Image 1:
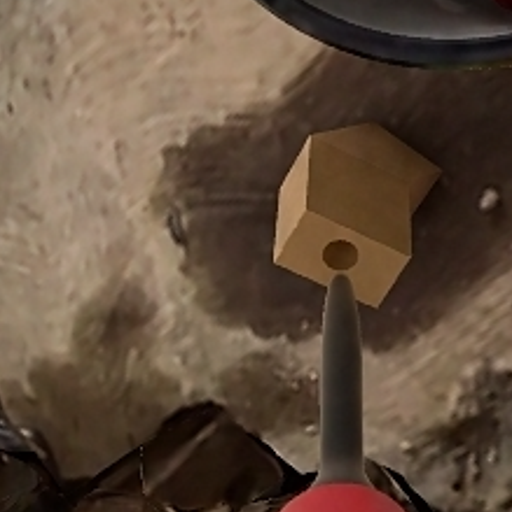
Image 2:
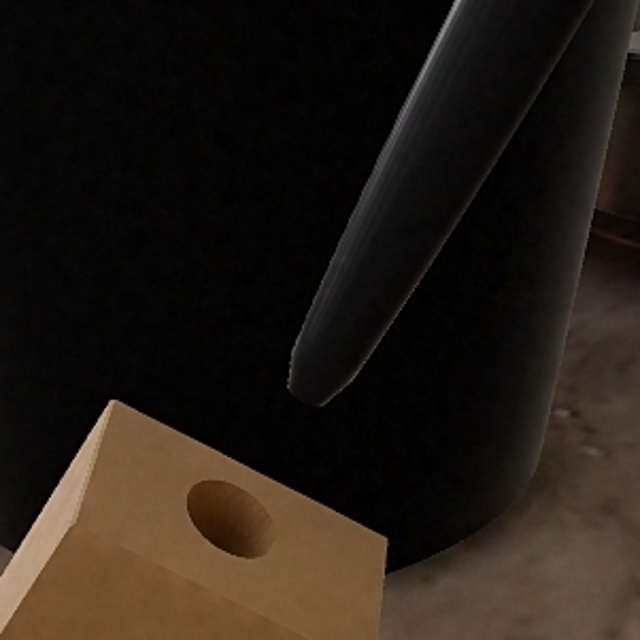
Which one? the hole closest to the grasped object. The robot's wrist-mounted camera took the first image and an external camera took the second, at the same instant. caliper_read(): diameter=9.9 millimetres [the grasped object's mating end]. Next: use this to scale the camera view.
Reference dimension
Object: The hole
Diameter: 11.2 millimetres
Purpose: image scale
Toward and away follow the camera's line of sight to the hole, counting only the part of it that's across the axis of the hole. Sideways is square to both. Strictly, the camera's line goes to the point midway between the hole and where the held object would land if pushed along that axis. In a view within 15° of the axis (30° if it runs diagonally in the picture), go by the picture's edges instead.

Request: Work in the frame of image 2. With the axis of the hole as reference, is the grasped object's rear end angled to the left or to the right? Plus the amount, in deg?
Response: Left, 7 degrees
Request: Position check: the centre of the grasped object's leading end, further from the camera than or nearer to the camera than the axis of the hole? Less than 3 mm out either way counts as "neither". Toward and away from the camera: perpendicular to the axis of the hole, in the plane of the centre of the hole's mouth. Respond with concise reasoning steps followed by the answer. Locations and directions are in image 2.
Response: Image 2: leading end at [306, 394], hole at [231, 518]
Image 1: leading end at [340, 279], hole at [340, 255]
Let g be the gap along the axis, d the offset away from image 2's camera, and s the offset to the right in image 2
s ≈ -1.6 mm
In image 2 it looks 14.8 mm out along the axis: 0.79 g + 0.61 d = 14.8
In image 1 it looks 7.1 mm out along the axis: 0.55 g - 0.62 d + 0.56 s = 7.1
Solving: g = 17.0 mm, d = 2.2 mm
=> neither
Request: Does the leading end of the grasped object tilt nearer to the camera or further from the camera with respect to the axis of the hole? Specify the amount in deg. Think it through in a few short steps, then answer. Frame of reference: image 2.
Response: If it were straight, the grasped object would be seen about 57° from end-on
It's seen about 67° from end-on
Its rear end leans 67 - 57 = 10° further from the camera, so its leading end points nearer to the camera
=> Nearer, 10 degrees
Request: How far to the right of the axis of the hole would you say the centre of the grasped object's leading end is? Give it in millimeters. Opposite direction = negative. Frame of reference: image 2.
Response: -1.6
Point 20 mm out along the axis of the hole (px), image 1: [339, 292]
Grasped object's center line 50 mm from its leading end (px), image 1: [341, 351]
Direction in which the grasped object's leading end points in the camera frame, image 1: [0.01, -0.52, 0.86]
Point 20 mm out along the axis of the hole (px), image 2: [326, 393]
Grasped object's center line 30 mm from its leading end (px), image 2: [453, 128]
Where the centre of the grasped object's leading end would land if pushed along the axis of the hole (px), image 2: [227, 500]
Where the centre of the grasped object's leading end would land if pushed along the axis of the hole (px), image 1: [341, 248]
